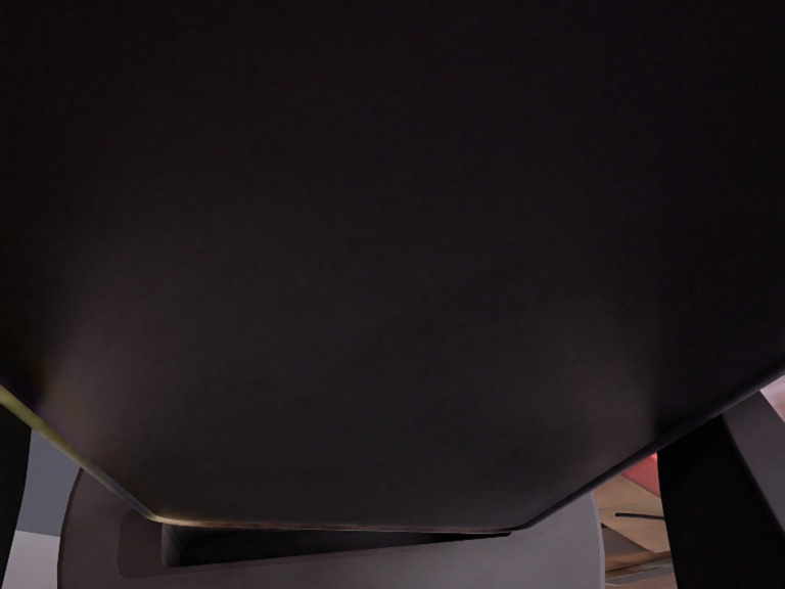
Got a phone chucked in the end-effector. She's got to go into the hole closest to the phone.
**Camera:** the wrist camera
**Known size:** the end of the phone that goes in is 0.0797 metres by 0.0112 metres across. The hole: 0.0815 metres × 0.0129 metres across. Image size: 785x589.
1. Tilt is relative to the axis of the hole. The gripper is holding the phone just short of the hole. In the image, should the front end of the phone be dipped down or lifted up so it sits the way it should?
down
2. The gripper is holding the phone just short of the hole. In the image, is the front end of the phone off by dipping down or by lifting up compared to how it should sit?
up
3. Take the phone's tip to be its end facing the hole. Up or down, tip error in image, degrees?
Up 6°
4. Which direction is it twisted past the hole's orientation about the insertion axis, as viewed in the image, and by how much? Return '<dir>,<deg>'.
clockwise,7
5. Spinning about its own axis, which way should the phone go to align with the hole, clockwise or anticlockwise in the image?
It should go anticlockwise.
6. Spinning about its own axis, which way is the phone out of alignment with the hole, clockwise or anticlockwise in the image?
It's out clockwise.
